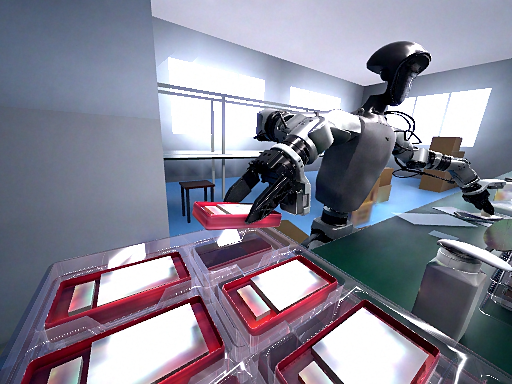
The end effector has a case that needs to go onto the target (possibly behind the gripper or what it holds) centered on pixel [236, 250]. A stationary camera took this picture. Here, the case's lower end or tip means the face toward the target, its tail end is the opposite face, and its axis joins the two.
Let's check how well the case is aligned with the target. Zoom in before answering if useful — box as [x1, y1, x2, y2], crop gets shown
[170, 180, 310, 320]
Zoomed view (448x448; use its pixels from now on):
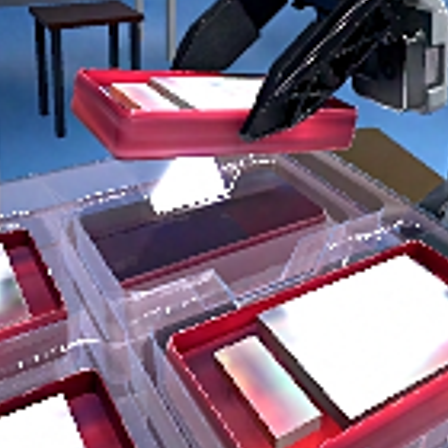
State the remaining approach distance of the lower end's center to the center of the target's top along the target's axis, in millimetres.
48.7 mm
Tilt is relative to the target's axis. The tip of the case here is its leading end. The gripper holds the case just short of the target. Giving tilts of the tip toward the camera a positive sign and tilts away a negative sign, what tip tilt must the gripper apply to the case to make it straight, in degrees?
-6°
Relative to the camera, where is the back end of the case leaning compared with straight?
Away from the camera
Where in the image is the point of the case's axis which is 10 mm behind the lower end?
x=219, y=110
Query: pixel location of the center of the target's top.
x=212, y=226
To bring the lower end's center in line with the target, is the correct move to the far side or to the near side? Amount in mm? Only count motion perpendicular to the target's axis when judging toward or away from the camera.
Can't tell exactly from this view: somewhere between 2.0 mm to the near side and 10.0 mm to the far side. I'd look again from closer, or from another side.
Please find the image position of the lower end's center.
x=215, y=131
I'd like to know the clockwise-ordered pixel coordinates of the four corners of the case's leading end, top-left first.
x=68, y=112, x=282, y=110, x=353, y=150, x=116, y=163
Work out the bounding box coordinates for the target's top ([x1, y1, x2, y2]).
[79, 182, 331, 287]
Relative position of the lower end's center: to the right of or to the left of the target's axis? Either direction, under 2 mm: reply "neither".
neither
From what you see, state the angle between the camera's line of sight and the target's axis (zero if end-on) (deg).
58
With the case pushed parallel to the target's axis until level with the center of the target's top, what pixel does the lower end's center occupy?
x=214, y=229
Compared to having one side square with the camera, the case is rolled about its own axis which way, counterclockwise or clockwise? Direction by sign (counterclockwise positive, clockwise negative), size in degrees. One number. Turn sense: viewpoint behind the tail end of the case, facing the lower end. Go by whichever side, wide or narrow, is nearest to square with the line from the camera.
32
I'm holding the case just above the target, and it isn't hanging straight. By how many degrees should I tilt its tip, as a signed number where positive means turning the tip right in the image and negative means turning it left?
8°
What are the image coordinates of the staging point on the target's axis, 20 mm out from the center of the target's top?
x=213, y=188
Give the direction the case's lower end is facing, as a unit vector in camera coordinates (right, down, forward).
[-0.17, 0.97, 0.15]
